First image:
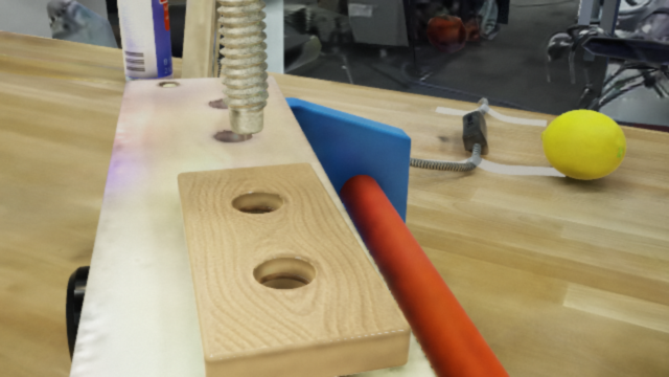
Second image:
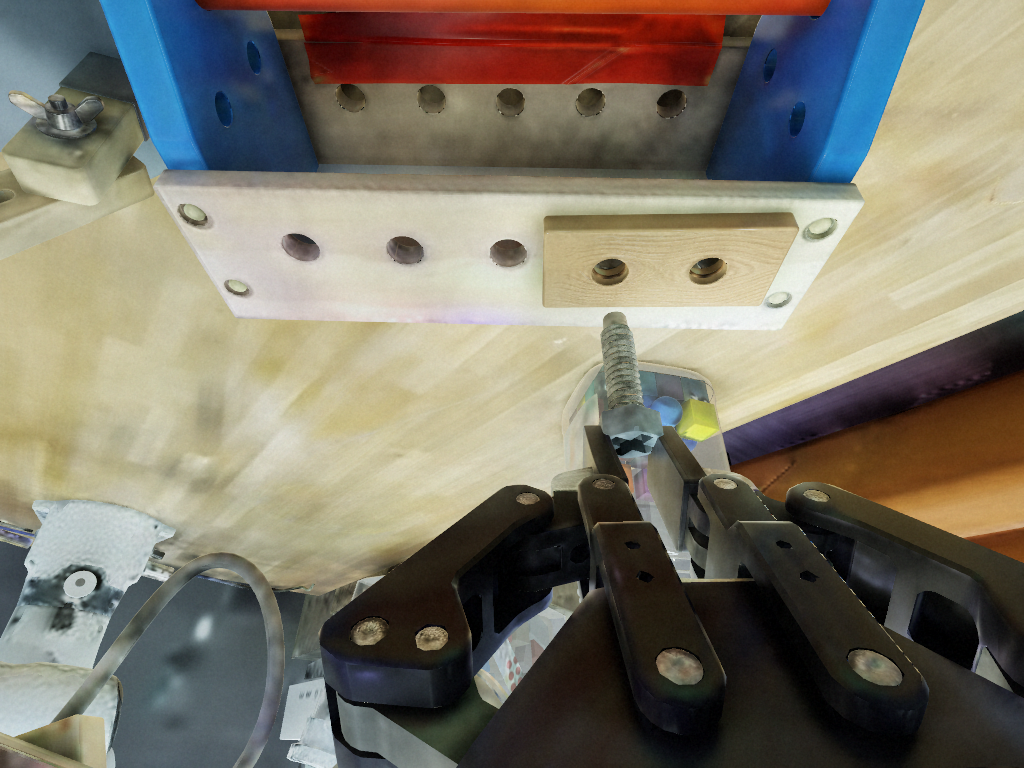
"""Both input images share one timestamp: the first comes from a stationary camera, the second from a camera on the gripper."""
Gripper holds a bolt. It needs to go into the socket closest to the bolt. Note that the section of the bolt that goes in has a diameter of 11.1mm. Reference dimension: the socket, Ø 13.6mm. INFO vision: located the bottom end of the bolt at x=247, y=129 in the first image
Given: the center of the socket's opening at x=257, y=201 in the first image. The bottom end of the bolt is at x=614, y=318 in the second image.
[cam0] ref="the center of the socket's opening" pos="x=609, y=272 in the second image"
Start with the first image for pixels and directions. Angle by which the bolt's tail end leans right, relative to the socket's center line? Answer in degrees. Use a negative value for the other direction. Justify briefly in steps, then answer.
Leading end at x=247, y=129
30 mm back along its center line: x=241, y=9
If it were straight, that would be at x=243, y=8
The difference has a component of 1.7 px left
At about 4.3 px/mm, that's 1.7 / 4.3 = 0.4 mm
Its tail end leans asin(0.4 / 30) = 1° that way, so its leading end points right
Answer: -1

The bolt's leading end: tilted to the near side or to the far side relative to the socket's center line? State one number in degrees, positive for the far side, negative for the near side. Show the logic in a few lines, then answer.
If it were straight, the bolt would be seen about 71° from end-on
It's seen about 69° from end-on
Its tail end leans 71 - 69 = 2° to the near side, so its leading end points to the far side
Answer: 2

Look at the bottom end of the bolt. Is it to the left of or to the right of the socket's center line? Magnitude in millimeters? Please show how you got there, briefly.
Leading end at x=247, y=129, socket at x=257, y=201
Gap along the axis ≈ 20.5 mm
Pushed straight in, it lands at x=249, y=203
Its miss has a component of 8.4 px left
Scale that way ≈ 3.79 px/mm
Offset = 8.4 / 3.79 = 2.2 mm
Answer: left, 2.2 mm
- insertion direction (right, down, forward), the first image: [-0.02, 0.91, 0.41]
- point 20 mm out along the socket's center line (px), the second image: x=614, y=312
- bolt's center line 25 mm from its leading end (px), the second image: x=621, y=375
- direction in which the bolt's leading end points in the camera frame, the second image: [0.00, -0.84, 0.55]
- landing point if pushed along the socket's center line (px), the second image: x=609, y=277

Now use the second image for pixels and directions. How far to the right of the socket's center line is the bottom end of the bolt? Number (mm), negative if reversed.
-0.2
